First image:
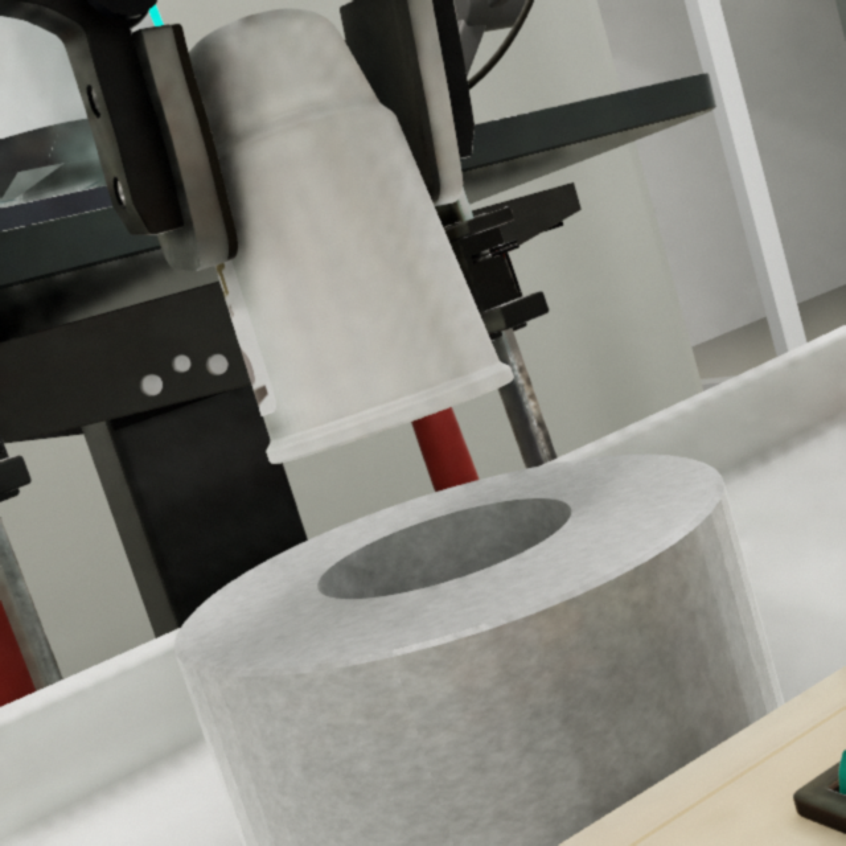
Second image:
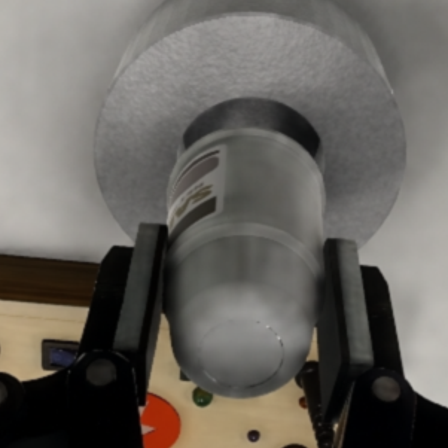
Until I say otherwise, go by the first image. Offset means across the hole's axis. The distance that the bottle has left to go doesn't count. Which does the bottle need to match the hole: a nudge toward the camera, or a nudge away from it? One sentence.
It needs a nudge toward the camera.
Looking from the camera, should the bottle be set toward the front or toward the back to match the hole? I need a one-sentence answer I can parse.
It should be set toward the front.
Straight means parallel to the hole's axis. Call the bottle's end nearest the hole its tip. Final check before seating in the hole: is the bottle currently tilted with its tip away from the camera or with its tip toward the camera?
It is tilted with its tip 4° toward the camera.
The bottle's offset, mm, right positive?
-2 mm
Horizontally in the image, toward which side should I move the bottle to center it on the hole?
The right.
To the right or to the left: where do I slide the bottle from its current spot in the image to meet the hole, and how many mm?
To the right, 2 mm
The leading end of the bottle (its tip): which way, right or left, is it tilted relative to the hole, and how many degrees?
Right, 2°
